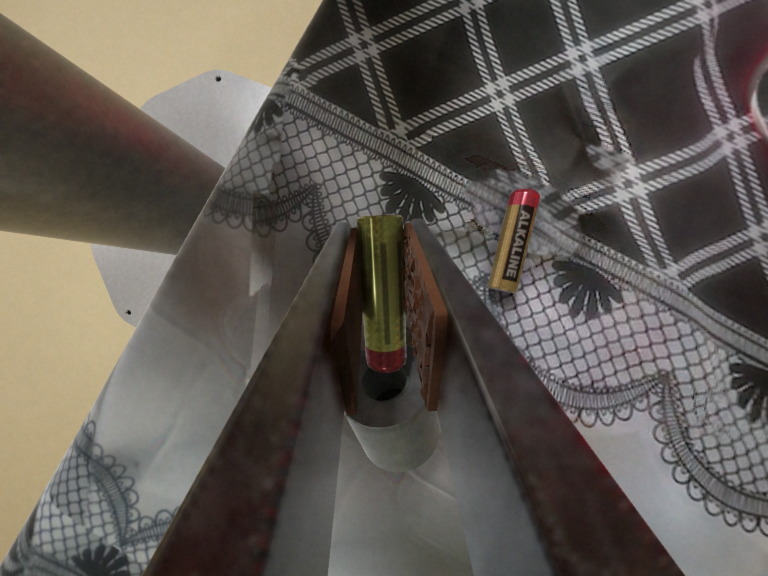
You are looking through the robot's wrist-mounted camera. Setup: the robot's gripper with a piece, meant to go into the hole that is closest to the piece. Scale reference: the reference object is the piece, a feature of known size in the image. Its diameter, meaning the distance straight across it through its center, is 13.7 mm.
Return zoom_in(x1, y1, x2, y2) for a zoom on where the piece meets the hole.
zoom_in(270, 210, 480, 420)
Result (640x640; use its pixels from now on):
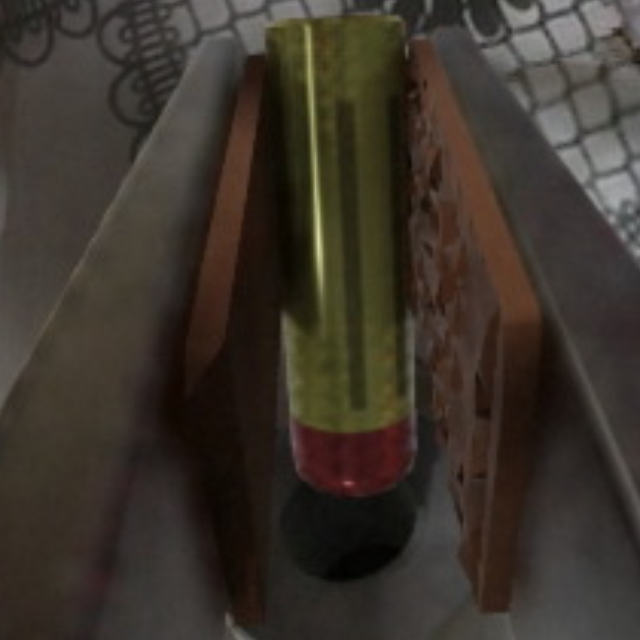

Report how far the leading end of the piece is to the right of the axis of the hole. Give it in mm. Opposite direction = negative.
+2.2

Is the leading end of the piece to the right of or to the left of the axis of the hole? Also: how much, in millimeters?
right, 2.2 mm

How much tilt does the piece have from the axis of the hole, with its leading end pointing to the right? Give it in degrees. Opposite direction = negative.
-13

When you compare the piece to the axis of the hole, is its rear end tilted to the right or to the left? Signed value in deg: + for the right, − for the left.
+13

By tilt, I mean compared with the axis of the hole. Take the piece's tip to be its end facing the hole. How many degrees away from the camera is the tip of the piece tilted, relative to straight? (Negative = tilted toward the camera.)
-19°

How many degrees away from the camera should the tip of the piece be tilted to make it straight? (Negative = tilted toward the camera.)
19°

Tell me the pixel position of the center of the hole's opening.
(347, 516)

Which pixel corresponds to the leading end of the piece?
(355, 477)

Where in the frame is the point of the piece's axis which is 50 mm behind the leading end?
(334, 19)

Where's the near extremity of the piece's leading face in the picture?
(369, 506)

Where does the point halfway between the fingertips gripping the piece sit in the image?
(339, 153)

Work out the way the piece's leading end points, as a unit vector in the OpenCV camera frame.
[0.04, 0.97, 0.25]

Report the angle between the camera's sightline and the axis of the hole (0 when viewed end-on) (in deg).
37 degrees

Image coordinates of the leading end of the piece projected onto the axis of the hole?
(336, 480)

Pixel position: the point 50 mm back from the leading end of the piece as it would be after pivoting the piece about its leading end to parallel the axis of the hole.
(234, 73)

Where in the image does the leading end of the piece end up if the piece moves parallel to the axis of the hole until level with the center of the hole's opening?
(366, 513)
